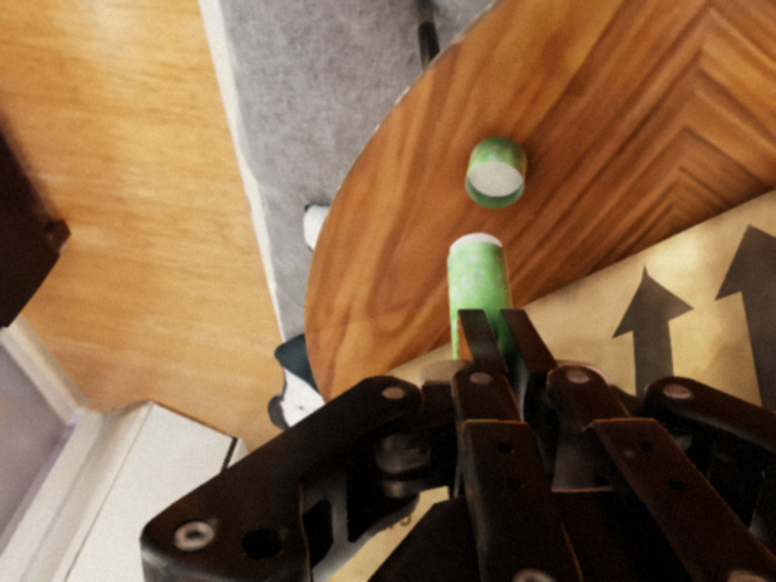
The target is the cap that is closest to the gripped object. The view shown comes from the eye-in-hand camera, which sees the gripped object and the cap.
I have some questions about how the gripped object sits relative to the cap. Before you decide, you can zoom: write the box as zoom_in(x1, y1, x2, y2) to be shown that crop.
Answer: zoom_in(350, 120, 580, 350)
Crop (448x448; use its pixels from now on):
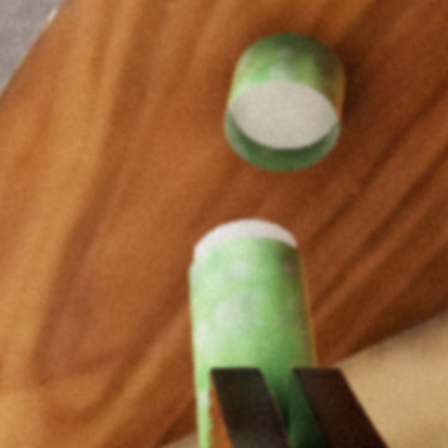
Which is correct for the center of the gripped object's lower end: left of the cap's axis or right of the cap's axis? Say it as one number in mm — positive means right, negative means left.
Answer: -2.7
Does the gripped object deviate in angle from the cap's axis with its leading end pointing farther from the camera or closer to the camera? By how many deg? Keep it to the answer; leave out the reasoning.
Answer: Closer, 10°
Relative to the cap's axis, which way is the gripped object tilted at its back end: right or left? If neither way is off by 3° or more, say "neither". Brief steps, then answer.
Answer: Leading end at (244, 246)
20 mm back along its center line: (255, 354)
If it were straight, that would be at (227, 339)
The difference has a component of 29.7 px right
At about 6.75 px/mm, that's 29.7 / 6.75 = 4.4 mm
Its back end leans asin(4.4 / 20) = 13° that way, so its leading end points left
Answer: Right
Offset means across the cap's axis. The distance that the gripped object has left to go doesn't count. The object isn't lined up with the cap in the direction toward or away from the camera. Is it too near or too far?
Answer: Too far
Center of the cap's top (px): (284, 109)
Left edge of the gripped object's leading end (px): (193, 247)
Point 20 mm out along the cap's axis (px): (271, 191)
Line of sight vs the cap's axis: 38°
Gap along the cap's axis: 20.1 mm
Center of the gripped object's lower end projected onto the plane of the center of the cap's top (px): (258, 164)
